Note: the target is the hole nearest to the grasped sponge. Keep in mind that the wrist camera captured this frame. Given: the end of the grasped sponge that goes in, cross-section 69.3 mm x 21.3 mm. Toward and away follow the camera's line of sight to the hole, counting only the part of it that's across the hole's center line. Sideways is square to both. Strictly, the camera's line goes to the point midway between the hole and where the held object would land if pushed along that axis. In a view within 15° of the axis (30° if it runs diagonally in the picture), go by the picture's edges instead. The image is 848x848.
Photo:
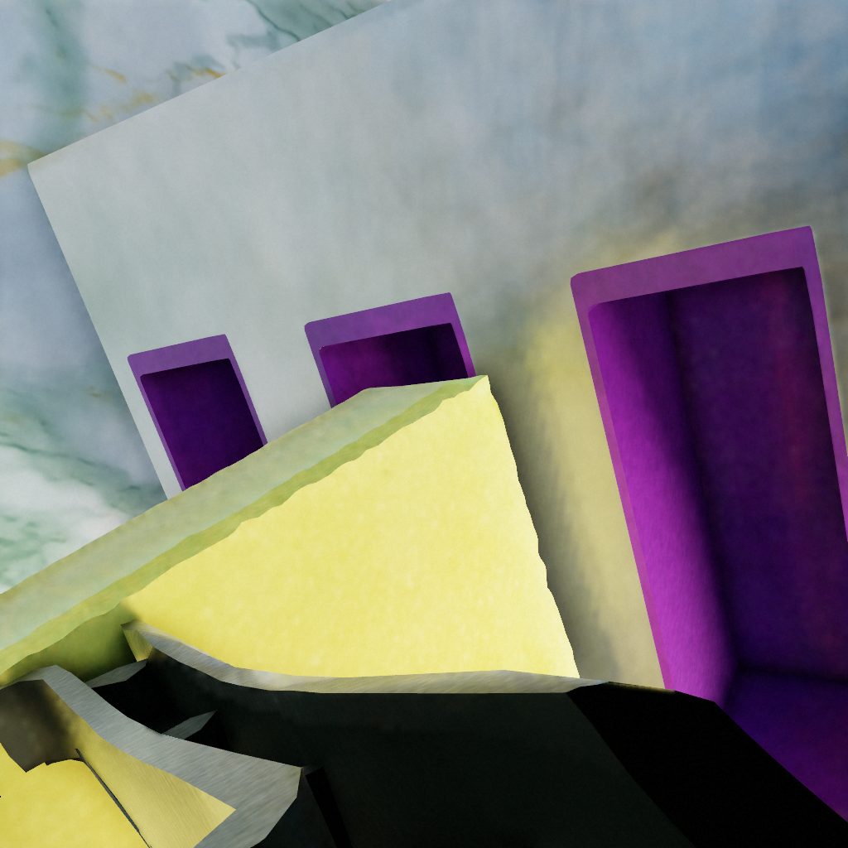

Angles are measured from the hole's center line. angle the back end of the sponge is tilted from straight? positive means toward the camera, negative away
-9°
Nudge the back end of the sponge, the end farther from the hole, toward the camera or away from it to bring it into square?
Toward the camera
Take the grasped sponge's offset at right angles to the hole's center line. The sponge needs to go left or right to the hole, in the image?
Left
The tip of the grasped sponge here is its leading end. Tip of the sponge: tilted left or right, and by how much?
Right by 8°
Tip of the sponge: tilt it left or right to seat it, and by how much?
Left by 8°
